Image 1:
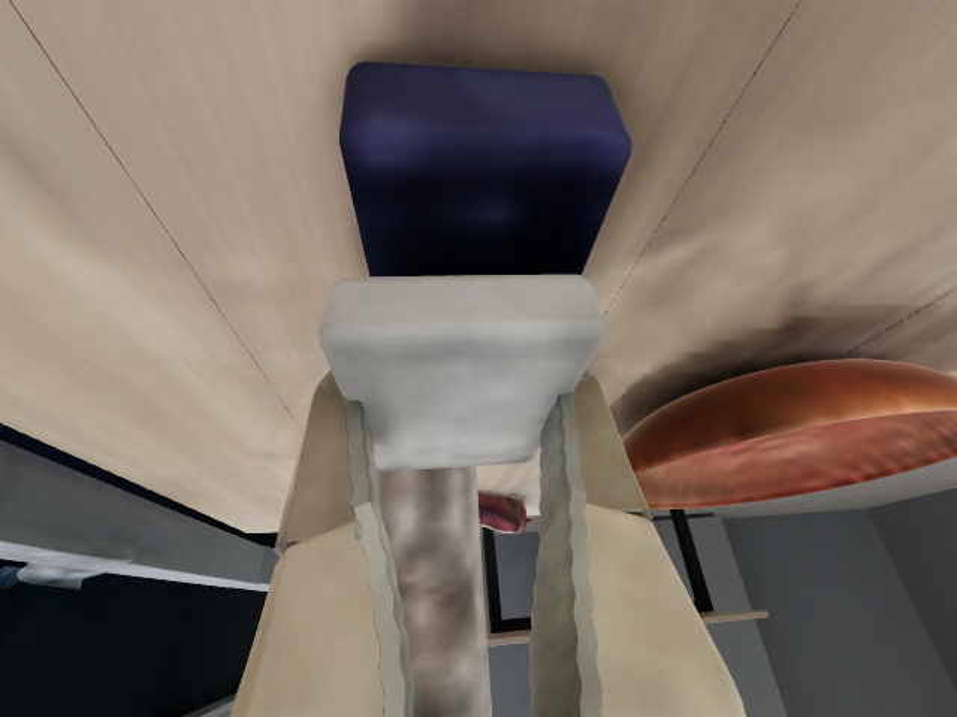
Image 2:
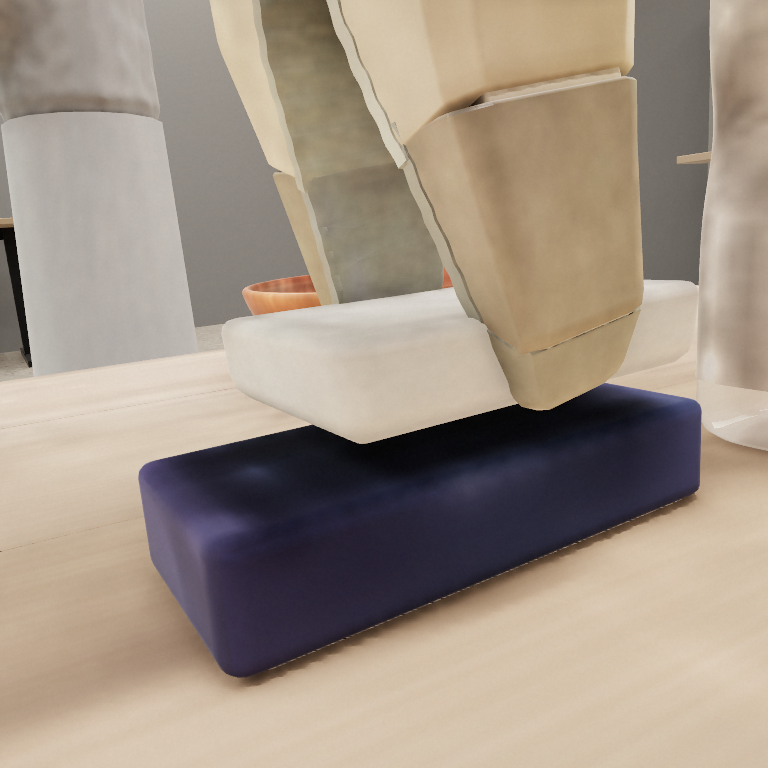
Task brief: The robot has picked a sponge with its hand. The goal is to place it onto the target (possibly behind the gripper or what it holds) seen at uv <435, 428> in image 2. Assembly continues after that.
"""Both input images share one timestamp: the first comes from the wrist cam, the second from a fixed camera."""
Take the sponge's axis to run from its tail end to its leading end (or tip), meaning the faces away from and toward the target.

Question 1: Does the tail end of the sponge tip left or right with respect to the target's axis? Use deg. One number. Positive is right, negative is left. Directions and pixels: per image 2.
0
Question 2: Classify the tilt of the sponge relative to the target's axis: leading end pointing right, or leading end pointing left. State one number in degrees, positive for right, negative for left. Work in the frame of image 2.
0
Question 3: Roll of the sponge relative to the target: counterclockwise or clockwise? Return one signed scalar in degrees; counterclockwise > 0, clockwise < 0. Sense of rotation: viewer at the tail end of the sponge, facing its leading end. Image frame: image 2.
0
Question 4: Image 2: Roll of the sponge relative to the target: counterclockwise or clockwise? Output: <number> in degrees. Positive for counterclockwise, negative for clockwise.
0
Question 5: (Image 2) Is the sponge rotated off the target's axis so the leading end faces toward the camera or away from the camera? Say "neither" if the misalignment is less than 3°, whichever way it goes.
neither
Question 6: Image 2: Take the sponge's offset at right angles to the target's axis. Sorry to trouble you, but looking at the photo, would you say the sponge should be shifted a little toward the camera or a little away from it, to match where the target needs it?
away
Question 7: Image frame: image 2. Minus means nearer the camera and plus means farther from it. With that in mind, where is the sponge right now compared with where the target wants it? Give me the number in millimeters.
-1.2 mm
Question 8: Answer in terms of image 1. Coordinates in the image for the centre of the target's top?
(474, 325)
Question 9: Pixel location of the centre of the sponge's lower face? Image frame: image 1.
(459, 364)
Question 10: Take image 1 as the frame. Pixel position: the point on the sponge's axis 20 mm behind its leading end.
(463, 422)
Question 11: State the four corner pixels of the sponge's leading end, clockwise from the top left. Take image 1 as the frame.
(343, 272), (581, 268), (522, 414), (387, 421)
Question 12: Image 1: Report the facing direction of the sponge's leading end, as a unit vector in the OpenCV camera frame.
[-0.08, -0.86, 0.50]
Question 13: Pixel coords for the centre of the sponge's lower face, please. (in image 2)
(463, 383)
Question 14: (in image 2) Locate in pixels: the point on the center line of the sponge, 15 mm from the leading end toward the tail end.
(459, 321)
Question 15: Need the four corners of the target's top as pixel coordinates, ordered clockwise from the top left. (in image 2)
(128, 463), (543, 369), (710, 397), (214, 548)
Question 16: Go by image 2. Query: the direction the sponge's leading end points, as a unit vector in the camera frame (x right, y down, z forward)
[0.08, 0.97, 0.21]
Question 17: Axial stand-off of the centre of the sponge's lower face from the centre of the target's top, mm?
11.3 mm
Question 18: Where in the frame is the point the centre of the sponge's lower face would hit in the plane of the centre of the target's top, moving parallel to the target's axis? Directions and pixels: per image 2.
(465, 428)
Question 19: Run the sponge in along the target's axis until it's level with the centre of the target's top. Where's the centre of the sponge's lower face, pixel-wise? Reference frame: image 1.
(457, 334)
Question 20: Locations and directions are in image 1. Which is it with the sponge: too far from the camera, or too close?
Too far from the camera, 4.7 mm.
